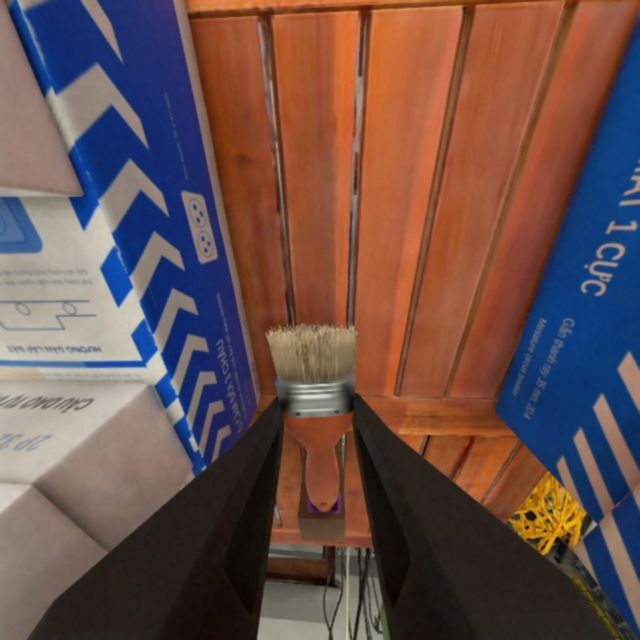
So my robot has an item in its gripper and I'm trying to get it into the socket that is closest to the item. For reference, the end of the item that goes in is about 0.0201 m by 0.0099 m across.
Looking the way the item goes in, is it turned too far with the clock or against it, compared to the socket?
Against it

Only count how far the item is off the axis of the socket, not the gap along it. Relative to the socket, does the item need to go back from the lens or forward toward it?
Back from the lens, 3 mm.

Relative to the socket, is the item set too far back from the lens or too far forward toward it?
Too far forward toward the lens, 3 mm.

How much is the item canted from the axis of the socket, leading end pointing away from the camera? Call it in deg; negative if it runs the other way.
4

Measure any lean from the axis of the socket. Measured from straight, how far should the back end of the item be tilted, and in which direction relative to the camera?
4°, away from the camera

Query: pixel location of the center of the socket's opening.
x=324, y=501

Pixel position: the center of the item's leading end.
x=324, y=505

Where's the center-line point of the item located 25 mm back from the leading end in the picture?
x=323, y=490

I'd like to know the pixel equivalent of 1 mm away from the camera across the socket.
1.6

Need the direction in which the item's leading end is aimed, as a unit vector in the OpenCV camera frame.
[0.04, 0.87, 0.49]

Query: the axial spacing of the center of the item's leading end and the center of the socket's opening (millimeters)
2

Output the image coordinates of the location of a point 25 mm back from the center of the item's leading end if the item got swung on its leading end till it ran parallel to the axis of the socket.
x=323, y=488

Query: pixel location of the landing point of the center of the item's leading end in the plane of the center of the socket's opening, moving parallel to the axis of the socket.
x=324, y=506
